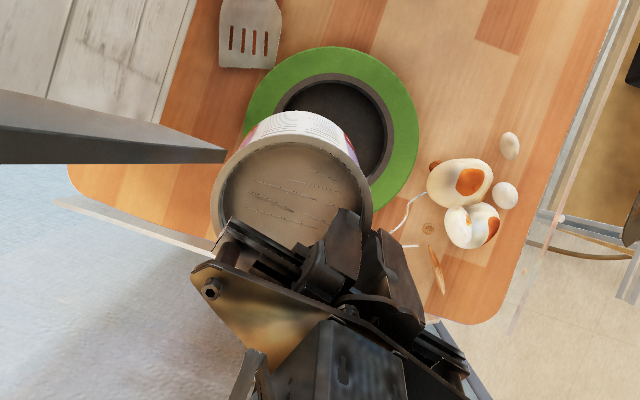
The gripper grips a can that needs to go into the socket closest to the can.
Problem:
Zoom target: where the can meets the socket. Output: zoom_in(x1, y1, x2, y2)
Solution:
zoom_in(150, 10, 470, 330)
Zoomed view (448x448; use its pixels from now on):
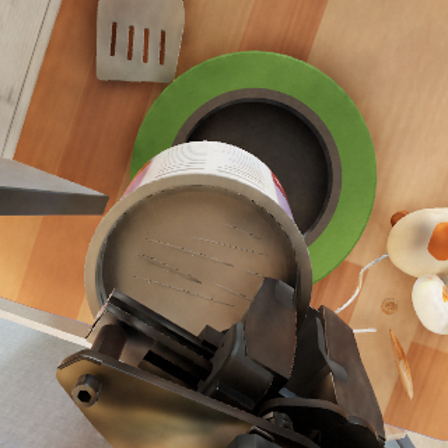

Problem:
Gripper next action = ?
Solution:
Swing the can's tail end 16° toward the top of the picture, pivoting on its leading end. Shift the can 1.98 cm to the right and 1.90 cm toward the top of the picture. Then push it straight in.

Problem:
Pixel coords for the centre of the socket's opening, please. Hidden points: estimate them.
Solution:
[254, 178]

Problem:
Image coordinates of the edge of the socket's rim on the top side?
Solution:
[254, 97]

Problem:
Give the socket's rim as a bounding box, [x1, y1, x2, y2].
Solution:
[175, 97, 332, 256]

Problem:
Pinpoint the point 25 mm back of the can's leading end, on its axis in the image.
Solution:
[203, 250]

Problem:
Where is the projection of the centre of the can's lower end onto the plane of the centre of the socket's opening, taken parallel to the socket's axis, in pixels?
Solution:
[207, 223]
